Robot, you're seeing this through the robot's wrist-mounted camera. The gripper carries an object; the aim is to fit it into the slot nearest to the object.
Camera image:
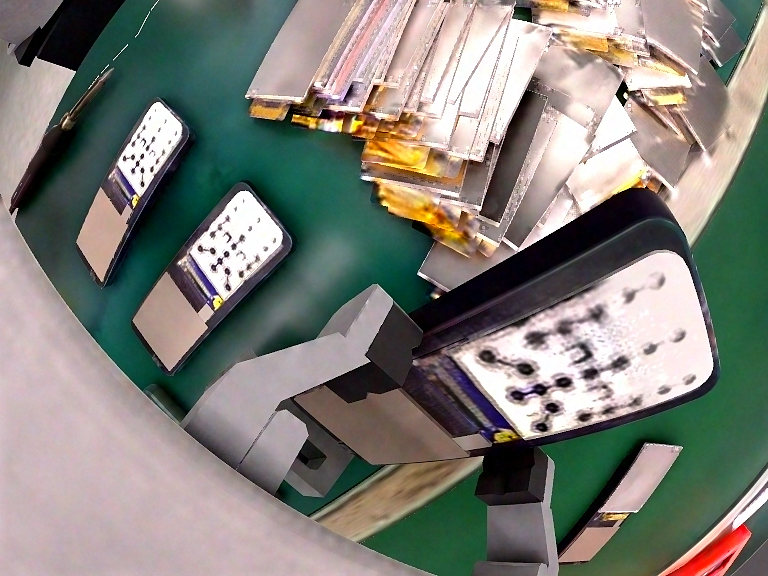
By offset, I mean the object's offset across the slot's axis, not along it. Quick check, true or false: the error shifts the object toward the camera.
False

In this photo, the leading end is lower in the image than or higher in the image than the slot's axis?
lower

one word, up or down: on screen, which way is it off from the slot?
down

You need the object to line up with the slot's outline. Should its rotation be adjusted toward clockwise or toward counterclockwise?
It should be adjusted toward clockwise.

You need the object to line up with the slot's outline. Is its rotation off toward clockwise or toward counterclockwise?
It's off toward counterclockwise.

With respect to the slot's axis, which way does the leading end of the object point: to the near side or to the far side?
near side

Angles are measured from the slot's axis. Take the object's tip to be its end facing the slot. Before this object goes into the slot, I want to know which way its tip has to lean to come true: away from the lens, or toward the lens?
Away from the lens

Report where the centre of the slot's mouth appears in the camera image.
[281, 428]

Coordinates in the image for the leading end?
[328, 424]

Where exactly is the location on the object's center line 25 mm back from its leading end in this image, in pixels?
[364, 417]

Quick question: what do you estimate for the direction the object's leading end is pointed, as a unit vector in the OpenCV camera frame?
[-0.63, 0.42, 0.66]

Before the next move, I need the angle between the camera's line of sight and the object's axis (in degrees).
31

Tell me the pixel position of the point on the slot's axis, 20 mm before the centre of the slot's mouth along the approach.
[294, 422]

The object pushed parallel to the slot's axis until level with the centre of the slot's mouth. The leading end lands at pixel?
[304, 433]
